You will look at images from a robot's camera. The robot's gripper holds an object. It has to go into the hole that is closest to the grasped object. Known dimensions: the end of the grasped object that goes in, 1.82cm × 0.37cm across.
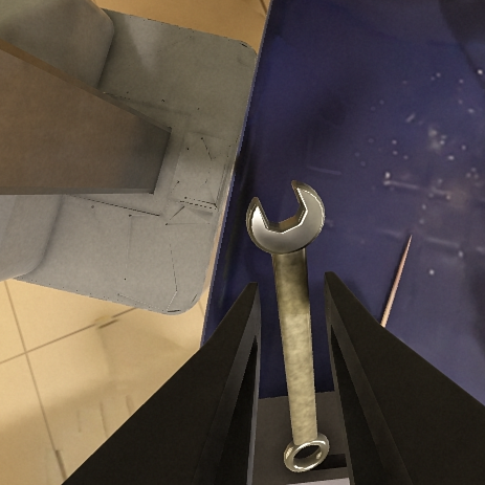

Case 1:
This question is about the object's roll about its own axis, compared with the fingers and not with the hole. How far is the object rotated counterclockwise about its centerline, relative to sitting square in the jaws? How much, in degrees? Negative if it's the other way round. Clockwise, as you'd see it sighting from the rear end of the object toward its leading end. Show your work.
Across its leading end, its midline runs from [295, 470] to [319, 461]
Square in the fingers, that would run from [295, 467] to [320, 465]
So it's rolled about 13° counterclockwise
=> +13
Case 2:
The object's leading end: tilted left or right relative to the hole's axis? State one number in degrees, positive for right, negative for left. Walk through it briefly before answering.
Leading end at [308, 466]
50 mm back along its center line: [300, 376]
If it were straight, that would be at [297, 375]
The difference has a component of 2.3 px right
At about 2.89 px/mm, that's 2.3 / 2.89 = 0.8 mm
Its rear end leans asin(0.8 / 50) = 1° that way, so its leading end points left
=> -1
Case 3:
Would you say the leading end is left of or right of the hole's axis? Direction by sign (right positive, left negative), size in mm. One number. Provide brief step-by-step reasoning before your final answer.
Leading end at [308, 466], hole at [330, 461]
Gap along the axis ≈ 2.3 mm
Pushed straight in, it lands at [308, 470]
Its miss has a component of 22.4 px left
Scale that way ≈ 2.49 px/mm
Offset = 22.4 / 2.49 = 9.0 mm
=> -9.0
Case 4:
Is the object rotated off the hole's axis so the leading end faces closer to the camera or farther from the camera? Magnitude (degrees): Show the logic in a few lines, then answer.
Leading end at [308, 466]
50 mm back along its center line: [300, 376]
If it were straight, that would be at [297, 375]
The difference has a component of 1.5 px closer to the camera
At about 2.75 px/mm, that's 1.5 / 2.75 = 0.5 mm
Its rear end leans asin(0.5 / 50) = 1° that way, so its leading end points farther from the camera
=> Farther, 1°
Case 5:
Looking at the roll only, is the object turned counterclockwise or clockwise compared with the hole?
Counterclockwise
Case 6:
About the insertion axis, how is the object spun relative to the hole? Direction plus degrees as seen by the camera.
CCW 13°
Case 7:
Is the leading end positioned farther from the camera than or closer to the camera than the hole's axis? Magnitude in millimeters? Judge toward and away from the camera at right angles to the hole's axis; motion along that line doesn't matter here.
Closer, 1.9 mm
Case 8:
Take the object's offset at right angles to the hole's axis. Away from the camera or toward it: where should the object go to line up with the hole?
Away from it
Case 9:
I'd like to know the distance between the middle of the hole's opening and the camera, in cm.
18.8 cm
